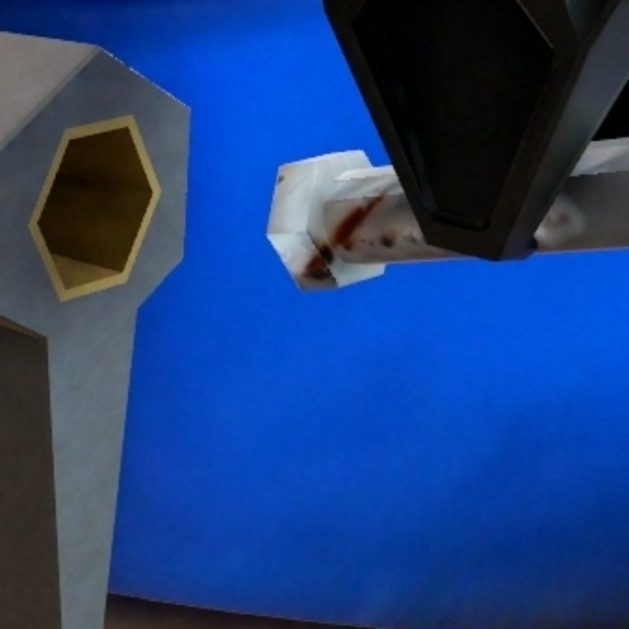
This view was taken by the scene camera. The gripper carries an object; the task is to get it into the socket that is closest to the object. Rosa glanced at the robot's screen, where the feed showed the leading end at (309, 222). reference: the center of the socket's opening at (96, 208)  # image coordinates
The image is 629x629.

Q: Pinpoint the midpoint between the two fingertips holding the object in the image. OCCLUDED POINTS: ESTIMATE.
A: (513, 244)
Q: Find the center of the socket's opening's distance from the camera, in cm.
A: 16.2 cm
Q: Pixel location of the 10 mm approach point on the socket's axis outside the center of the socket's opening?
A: (185, 229)
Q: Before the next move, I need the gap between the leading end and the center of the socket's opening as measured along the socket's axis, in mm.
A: 21.6 mm
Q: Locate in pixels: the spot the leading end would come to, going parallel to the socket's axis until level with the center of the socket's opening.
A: (103, 177)
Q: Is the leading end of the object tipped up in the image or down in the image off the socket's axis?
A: Down
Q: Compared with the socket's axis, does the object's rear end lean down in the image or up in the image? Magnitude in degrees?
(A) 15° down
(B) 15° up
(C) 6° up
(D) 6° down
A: B
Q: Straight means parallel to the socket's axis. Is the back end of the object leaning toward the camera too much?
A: Yes
